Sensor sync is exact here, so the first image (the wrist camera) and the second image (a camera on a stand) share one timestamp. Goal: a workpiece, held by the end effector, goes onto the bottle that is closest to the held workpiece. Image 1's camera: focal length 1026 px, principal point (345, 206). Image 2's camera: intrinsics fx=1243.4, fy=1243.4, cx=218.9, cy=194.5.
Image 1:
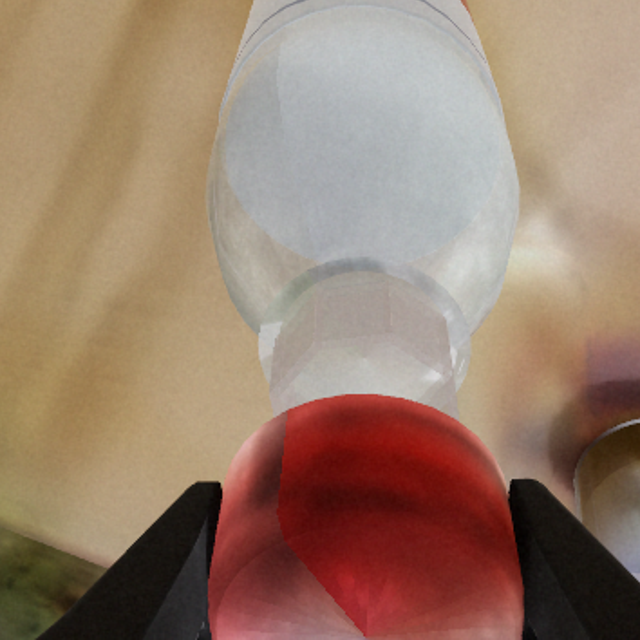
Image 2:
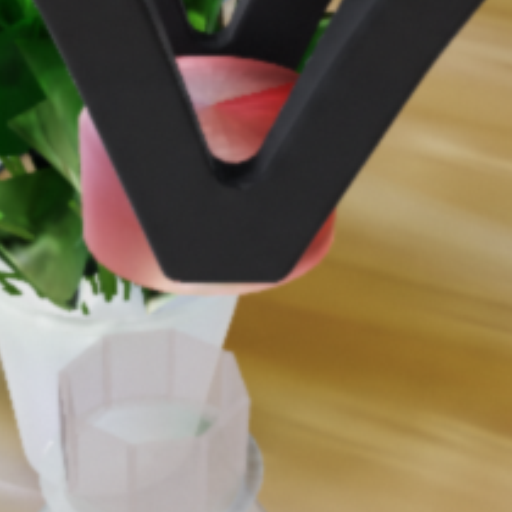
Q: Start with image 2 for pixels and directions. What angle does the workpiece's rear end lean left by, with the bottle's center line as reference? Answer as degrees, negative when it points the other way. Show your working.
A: Leading end at (209, 224)
10 mm back along its center line: (211, 156)
If it were straight, that would be at (211, 156)
The difference has a component of 0.6 px left
At about 8.0 px/mm, that's 0.6 / 8.0 = 0.1 mm
Its rear end leans asin(0.1 / 10) = 1° that way, so its leading end points right
Final answer: +1

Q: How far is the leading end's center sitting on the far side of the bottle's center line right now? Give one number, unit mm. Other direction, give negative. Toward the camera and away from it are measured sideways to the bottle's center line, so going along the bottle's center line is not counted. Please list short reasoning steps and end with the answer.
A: Image 2: leading end at (209, 224), bottle at (152, 384)
Image 1: leading end at (365, 509), bottle at (364, 413)
Let g be the gap along the axis, d the offset away from image 2's camera, and s the offset to the right in image 2
s ≈ 7.1 mm
In image 2 it looks 20.5 mm out along the axis: 0.77 g + 0.63 d - 0.02 s = 20.5
In image 1 it looks -0.2 mm across the axis (right is positive): -1.0 d + 0.08 s = -0.2
Solving: g = 26.2 mm, d = 0.8 mm
Final answer: +0.8

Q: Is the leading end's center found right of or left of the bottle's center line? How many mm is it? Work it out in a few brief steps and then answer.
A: Leading end at (209, 224), bottle at (152, 384)
Gap along the axis ≈ 26.0 mm
Pushed straight on, it lands at (203, 382)
Its miss has a component of 50.8 px right
Scale that way ≈ 7.18 px/mm
Offset = 50.8 / 7.18 = 7.1 mm
Final answer: right, 7.1 mm
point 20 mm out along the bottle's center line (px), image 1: (367, 518)
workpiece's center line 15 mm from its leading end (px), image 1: (367, 619)
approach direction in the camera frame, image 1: [0.00, -0.45, 0.89]
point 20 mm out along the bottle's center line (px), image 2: (153, 265)
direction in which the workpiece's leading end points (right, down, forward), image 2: [-0.03, 0.86, 0.51]
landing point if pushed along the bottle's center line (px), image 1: (362, 371)

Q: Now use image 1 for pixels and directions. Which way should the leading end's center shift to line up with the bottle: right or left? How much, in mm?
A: right, 0.2 mm
